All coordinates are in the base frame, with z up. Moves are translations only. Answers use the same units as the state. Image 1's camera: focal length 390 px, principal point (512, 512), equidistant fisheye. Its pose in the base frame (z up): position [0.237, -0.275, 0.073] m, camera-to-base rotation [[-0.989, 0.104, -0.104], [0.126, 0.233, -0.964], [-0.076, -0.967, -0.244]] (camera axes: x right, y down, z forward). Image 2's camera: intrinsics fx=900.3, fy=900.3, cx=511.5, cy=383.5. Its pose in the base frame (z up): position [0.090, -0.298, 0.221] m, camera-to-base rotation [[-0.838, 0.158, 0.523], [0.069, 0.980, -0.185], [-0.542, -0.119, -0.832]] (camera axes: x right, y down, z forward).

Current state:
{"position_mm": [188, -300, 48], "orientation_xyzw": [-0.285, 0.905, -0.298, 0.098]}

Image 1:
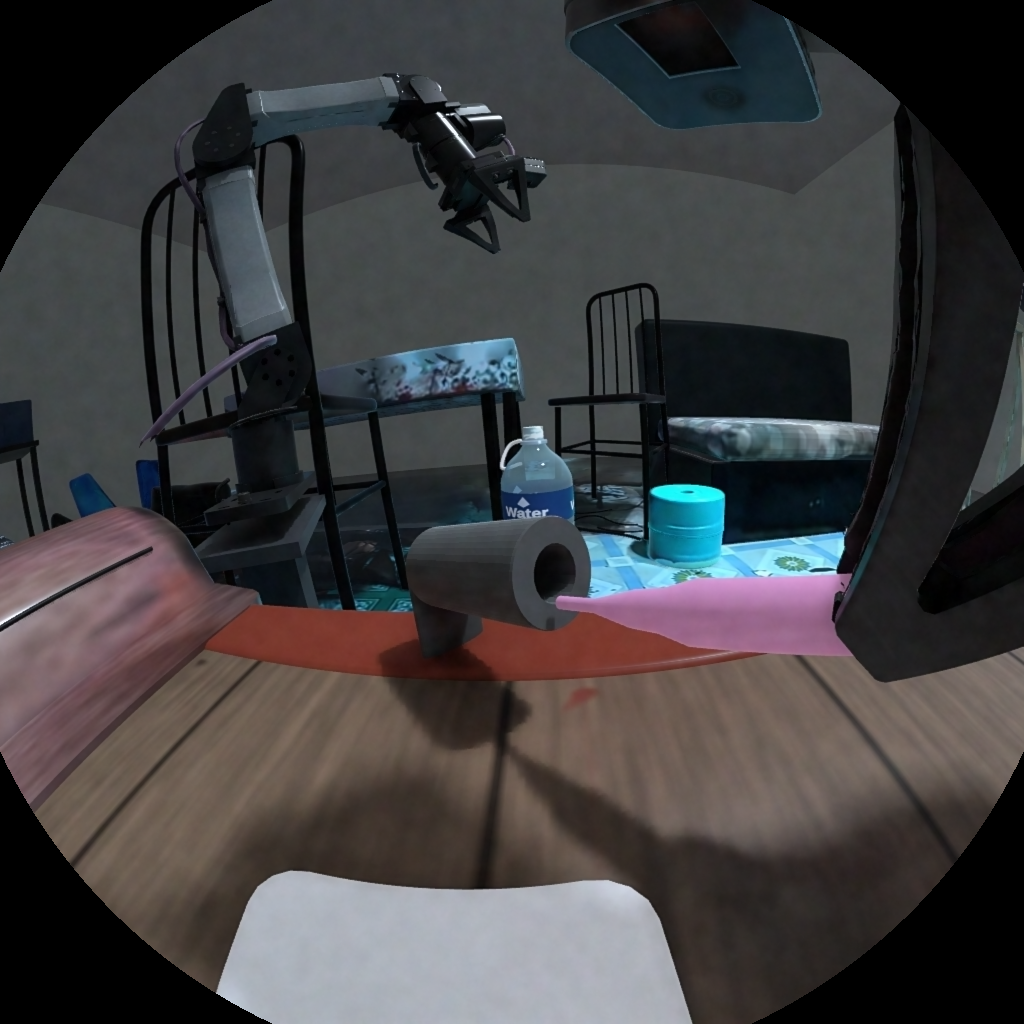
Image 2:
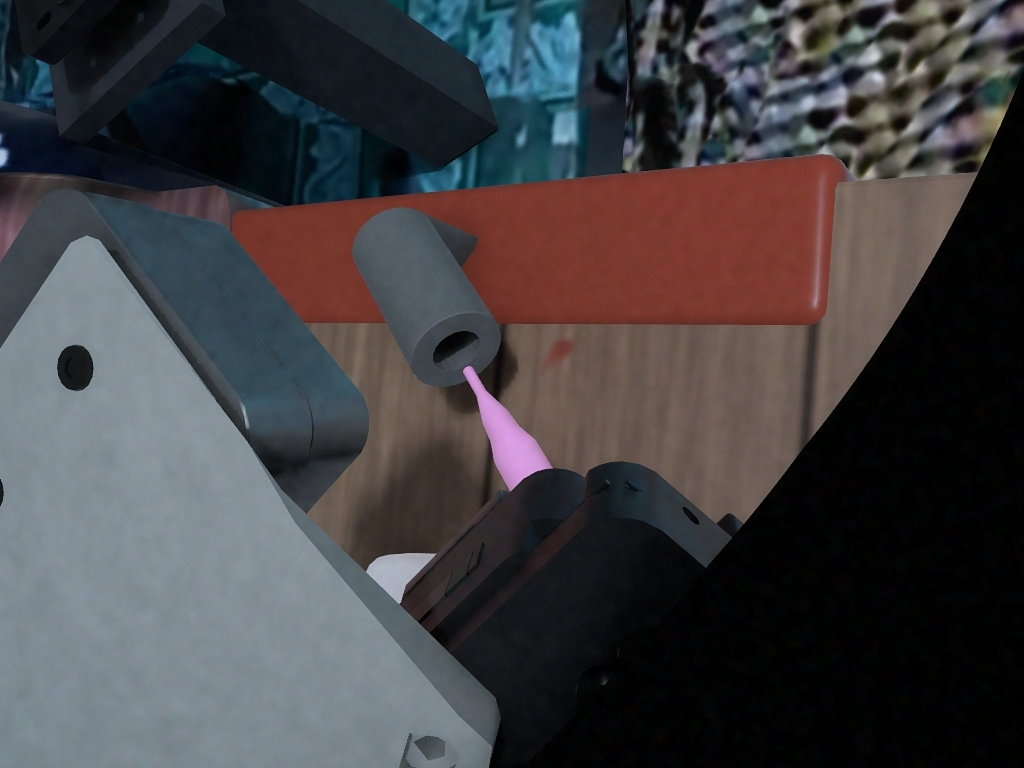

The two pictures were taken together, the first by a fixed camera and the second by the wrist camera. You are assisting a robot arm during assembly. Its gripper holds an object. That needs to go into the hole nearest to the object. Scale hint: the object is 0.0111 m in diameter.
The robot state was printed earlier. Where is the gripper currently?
[188, -300, 48]
